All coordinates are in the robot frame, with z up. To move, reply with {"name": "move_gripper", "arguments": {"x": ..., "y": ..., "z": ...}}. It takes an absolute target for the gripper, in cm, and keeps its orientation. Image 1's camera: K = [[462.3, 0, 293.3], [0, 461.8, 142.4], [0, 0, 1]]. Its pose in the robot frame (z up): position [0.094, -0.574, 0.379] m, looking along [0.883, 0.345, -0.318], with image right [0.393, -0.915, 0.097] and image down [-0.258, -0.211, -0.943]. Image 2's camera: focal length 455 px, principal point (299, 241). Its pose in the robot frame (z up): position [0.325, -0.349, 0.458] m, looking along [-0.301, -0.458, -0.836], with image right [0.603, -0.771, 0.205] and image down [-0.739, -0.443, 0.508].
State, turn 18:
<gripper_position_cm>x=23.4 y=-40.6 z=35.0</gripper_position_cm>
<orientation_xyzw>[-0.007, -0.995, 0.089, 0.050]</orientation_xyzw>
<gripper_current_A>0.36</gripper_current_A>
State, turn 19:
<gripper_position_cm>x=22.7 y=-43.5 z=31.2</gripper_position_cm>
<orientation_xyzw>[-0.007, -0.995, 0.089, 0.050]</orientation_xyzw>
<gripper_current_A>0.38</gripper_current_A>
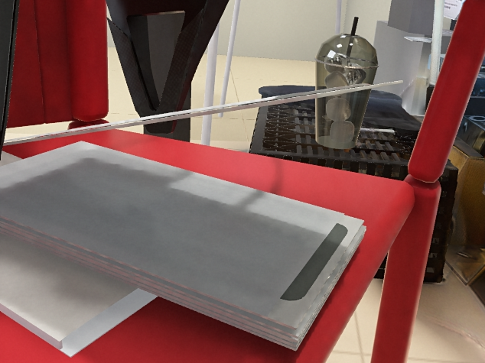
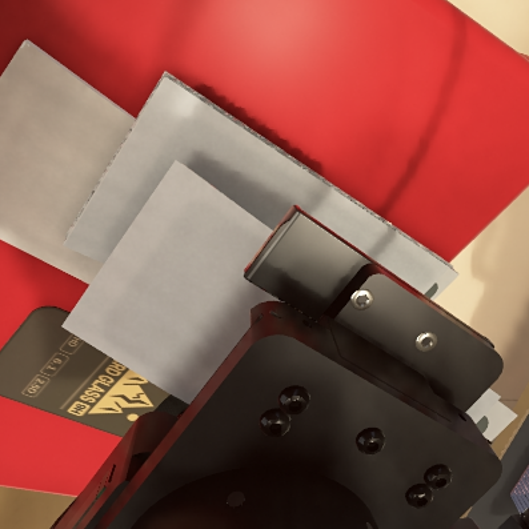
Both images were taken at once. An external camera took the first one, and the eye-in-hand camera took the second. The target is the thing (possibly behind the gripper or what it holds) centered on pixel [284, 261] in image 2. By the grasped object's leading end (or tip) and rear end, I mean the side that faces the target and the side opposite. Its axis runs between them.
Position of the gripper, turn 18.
x=23.4 y=-40.6 z=35.0
